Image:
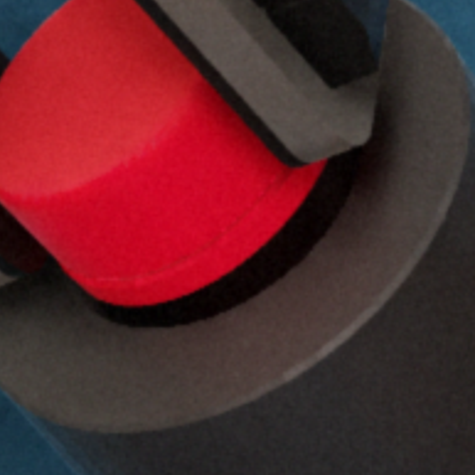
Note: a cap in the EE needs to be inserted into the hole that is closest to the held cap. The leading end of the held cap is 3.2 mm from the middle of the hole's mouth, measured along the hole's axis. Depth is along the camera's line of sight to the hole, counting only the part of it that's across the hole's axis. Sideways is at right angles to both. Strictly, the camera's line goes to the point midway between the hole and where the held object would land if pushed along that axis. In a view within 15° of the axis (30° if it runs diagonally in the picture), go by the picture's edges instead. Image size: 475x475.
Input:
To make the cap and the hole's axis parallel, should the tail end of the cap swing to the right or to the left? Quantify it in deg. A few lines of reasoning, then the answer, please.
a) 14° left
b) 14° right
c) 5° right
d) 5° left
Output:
Leading end at (203, 176)
10 mm back along its center line: (142, 111)
If it were straight, that would be at (152, 111)
The difference has a component of 8.3 px to the left
At about 10.71 px/mm, that's 8.3 / 10.71 = 0.8 mm
Its tail end leans asin(0.8 / 10) = 5° that way, so its leading end points to the right
So: c
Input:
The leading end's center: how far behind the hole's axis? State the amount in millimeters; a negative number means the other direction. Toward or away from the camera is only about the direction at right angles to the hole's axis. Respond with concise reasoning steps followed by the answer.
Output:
Leading end at (203, 176), hole at (207, 193)
Gap along the axis ≈ 3.2 mm
Pushed straight in, it lands at (219, 197)
Its miss has a component of 9.4 px toward the viewer
Scale that way ≈ 6.79 px/mm
Offset = 9.4 / 6.79 = 1.4 mm
So: -1.4
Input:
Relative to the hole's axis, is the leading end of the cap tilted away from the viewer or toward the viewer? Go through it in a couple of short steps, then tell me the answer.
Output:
If it were straight, the cap would be seen about 50° from end-on
It's seen about 56° from end-on
Its tail end leans 56 - 50 = 6° away from the viewer, so its leading end points toward the viewer
So: toward
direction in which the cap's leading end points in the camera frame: [0.61, 0.60, 0.52]
